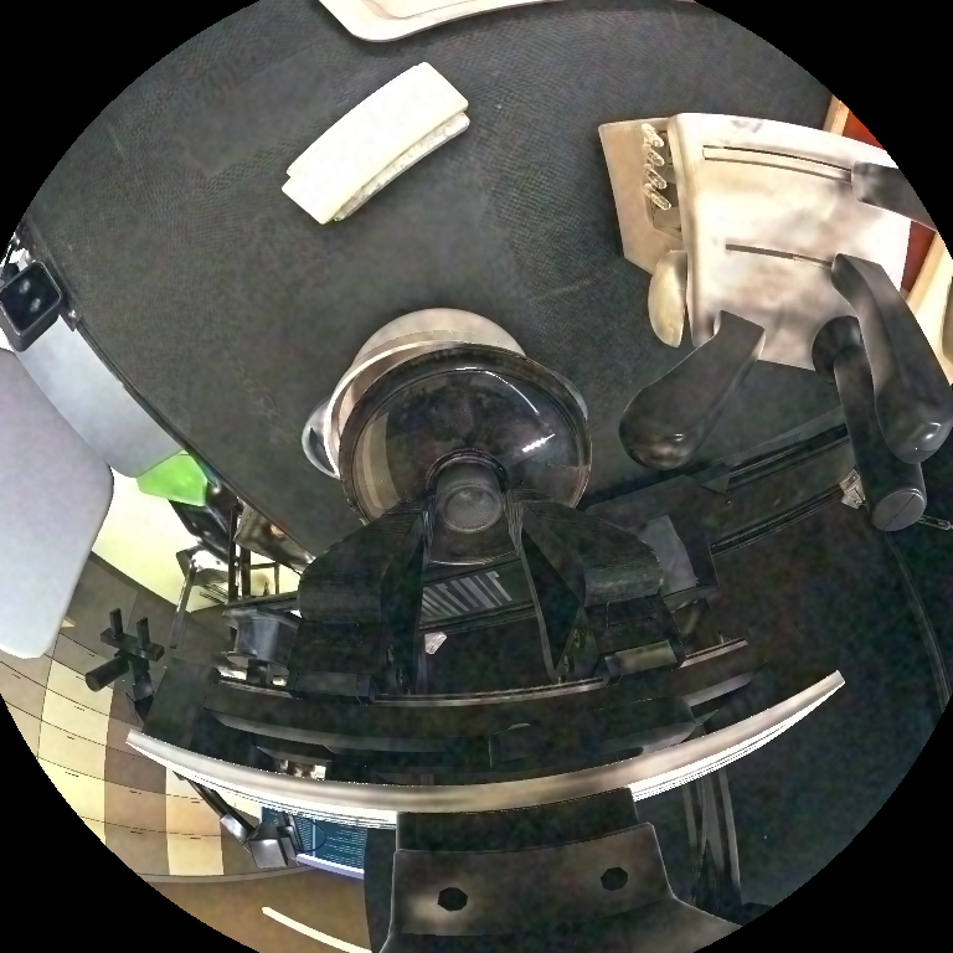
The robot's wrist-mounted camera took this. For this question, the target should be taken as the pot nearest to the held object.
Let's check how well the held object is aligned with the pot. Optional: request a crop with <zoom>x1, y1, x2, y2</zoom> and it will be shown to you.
<zoom>250, 160, 690, 600</zoom>
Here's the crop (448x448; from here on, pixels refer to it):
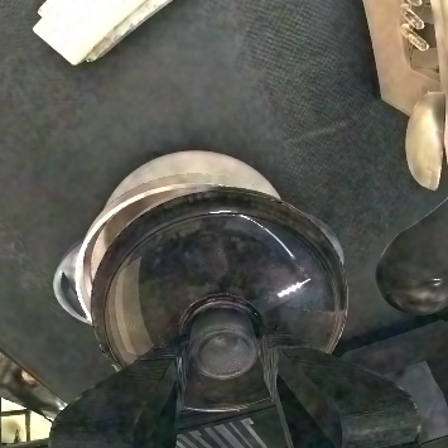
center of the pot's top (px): [195, 294]
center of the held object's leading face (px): [220, 314]
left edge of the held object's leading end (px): [96, 322]
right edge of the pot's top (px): [314, 288]
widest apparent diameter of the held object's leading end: 250 px
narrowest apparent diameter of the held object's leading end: 215 px
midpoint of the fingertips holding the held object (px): [223, 337]
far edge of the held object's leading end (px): [224, 403]
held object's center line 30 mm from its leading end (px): [225, 356]
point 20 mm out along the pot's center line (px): [196, 326]
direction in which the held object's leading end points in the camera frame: [-0.08, -0.55, 0.83]
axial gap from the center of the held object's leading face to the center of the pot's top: 14.8 mm
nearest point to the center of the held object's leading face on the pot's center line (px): [196, 317]
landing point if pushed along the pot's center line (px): [218, 291]
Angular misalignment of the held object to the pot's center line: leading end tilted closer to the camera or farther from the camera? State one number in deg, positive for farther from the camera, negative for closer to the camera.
14
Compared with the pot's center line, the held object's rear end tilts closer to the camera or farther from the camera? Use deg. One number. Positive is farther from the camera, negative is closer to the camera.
-14
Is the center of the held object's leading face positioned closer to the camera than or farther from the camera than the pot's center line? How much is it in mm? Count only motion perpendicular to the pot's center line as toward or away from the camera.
closer, 1.1 mm
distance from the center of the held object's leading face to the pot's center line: 11.0 mm
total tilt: 14 deg
